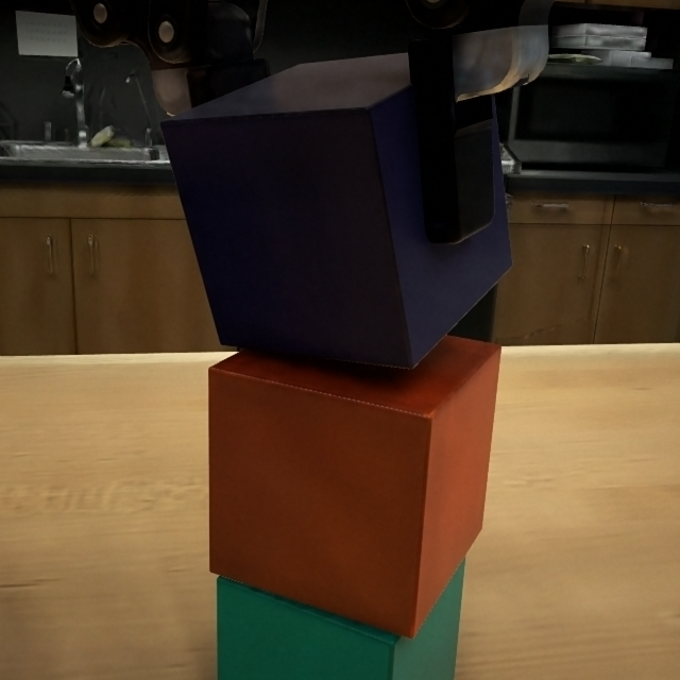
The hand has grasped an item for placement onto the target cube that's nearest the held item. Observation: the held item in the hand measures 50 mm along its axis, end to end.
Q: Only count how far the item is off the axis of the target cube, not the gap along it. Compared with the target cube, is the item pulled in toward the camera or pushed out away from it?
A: Pushed out
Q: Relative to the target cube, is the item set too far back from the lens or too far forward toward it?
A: Too far back from the lens, 7 mm.
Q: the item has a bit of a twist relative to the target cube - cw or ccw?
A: cw
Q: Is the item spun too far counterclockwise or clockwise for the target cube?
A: Clockwise
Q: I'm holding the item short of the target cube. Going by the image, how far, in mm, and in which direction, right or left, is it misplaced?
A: 1 mm, right
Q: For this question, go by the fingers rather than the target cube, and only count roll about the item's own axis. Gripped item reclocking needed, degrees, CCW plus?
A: +2°
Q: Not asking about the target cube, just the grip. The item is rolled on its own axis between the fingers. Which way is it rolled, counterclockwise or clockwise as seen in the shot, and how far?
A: Clockwise, 2°
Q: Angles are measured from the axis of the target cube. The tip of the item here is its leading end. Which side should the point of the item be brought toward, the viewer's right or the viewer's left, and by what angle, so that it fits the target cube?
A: The viewer's left, 13°
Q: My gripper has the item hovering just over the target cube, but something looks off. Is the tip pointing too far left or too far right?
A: Too far right.
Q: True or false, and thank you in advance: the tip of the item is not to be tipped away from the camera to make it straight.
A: True
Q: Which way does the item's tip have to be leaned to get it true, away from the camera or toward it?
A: Toward
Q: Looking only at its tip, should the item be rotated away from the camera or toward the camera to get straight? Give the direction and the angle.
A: Toward the camera, 8°
